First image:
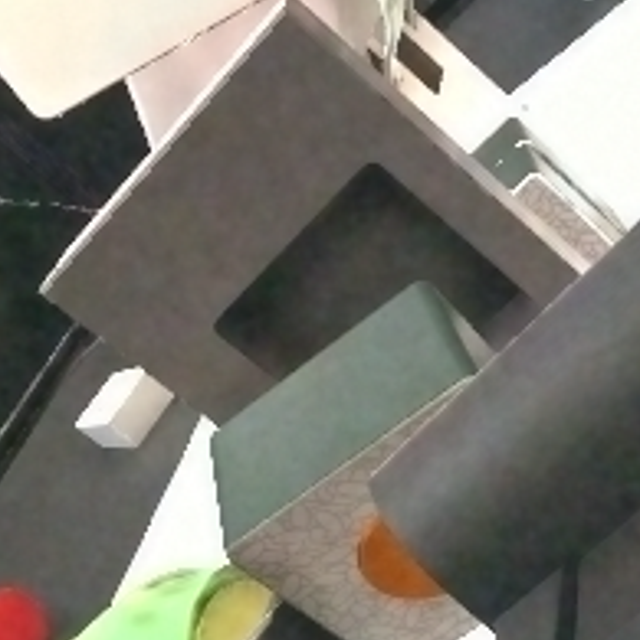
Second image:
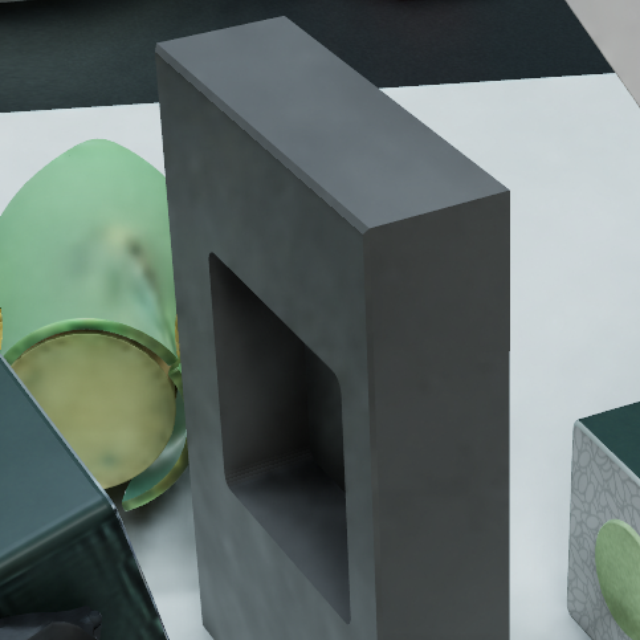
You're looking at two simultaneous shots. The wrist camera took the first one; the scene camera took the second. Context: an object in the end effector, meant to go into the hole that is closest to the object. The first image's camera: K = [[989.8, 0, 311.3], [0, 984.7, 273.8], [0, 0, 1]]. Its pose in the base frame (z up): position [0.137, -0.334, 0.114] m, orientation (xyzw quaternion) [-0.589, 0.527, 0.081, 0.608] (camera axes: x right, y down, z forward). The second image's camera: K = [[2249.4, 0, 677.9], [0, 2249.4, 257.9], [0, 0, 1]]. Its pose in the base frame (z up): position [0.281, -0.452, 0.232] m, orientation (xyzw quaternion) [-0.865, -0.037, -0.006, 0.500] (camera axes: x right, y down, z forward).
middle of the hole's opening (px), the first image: [377, 320]
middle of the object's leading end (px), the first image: [387, 427]
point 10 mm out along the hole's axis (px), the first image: [380, 348]
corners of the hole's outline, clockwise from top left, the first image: [371, 156], [548, 312], [382, 463], [208, 328]
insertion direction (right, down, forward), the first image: [0.02, -0.39, 0.92]
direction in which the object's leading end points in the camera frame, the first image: [-0.19, -0.52, 0.83]
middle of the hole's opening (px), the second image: [278, 435]
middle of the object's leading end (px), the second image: [92, 502]
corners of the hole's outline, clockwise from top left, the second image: [207, 246], [340, 378], [351, 629], [225, 484]
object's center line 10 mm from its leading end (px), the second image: [21, 544]
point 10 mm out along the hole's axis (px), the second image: [207, 458]
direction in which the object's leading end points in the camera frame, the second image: [0.79, -0.48, 0.38]
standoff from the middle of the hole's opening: 24.5 mm
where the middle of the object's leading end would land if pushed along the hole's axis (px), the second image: [268, 446]
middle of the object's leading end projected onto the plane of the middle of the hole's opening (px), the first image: [380, 347]

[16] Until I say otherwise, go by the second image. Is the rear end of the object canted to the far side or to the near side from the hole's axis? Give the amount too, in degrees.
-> far side, 8°

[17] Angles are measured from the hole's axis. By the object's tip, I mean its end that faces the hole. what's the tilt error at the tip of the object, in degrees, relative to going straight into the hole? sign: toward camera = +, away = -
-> +8°

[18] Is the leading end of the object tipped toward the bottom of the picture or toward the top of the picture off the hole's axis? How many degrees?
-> up, 13°

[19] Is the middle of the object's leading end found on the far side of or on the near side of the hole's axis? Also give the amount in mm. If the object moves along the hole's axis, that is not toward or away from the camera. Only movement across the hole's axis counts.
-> far side, 4.8 mm

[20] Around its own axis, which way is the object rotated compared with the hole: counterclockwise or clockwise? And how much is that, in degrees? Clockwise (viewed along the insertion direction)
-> clockwise, 9°

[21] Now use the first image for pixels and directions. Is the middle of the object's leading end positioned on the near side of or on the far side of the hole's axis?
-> far side

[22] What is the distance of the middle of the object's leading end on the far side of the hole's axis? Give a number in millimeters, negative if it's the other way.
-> 4.9
